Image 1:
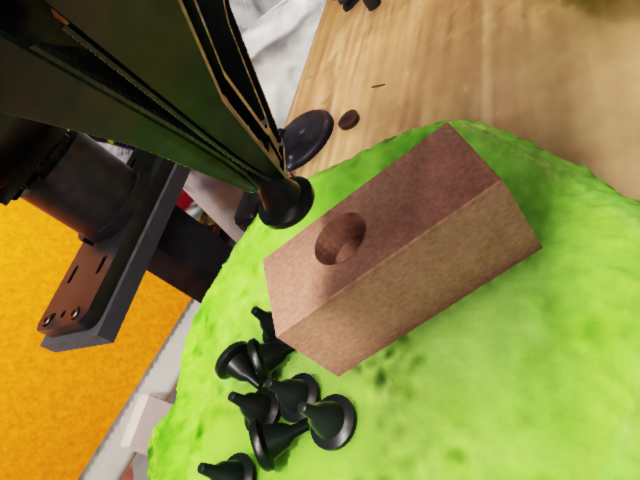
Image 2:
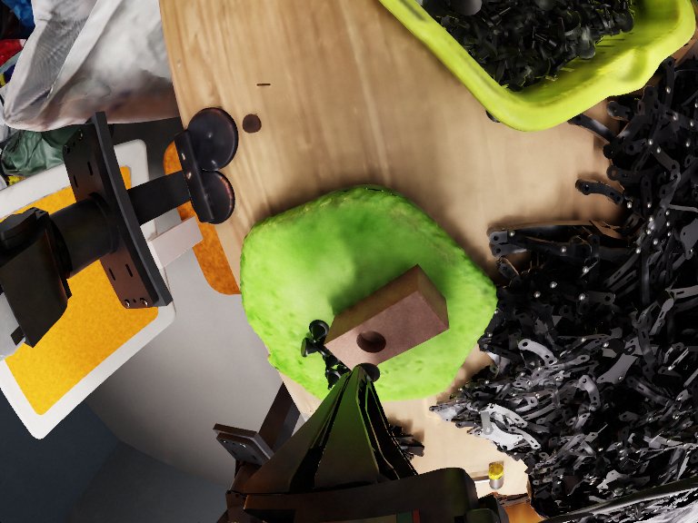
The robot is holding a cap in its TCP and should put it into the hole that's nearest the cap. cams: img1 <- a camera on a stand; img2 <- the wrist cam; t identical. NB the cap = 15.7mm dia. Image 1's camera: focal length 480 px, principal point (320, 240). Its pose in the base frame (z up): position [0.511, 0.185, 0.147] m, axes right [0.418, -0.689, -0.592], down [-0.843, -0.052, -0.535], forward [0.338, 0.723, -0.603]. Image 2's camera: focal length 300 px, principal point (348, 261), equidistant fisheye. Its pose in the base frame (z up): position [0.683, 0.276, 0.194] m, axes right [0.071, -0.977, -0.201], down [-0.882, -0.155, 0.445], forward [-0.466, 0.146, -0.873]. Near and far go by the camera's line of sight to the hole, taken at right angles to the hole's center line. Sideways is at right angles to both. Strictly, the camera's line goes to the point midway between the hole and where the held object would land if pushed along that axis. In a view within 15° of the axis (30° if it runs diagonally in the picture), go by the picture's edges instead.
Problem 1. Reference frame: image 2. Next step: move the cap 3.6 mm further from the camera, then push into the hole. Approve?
Not yet. That move goes the wrong way. Tilt the cap's tail end 9 deg to the left and 2 deg further from the camera, pivoting on its leading end. Shift the cap 3.6 mm nearer to the camera. Then guide it straight in.
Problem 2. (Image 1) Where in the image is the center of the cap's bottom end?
(289, 206)
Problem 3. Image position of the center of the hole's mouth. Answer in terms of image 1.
(339, 238)
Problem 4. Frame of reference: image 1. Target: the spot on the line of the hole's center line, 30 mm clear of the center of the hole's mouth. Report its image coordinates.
(271, 173)
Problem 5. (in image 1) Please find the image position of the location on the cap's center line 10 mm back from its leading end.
(268, 182)
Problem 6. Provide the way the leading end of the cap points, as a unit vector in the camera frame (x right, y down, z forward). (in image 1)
[0.47, 0.55, 0.69]
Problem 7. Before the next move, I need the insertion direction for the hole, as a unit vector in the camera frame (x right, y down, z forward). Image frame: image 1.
[0.59, 0.54, 0.60]
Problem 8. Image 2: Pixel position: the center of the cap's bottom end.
(365, 371)
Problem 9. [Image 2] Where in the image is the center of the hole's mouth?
(371, 342)
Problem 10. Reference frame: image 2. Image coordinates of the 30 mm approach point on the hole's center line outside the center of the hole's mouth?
(362, 379)
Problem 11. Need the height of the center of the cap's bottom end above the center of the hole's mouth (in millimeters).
20.7
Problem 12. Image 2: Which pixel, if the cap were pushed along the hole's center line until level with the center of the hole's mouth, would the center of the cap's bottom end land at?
(371, 346)
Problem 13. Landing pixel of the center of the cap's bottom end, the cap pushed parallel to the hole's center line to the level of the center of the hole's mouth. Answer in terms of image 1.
(335, 248)
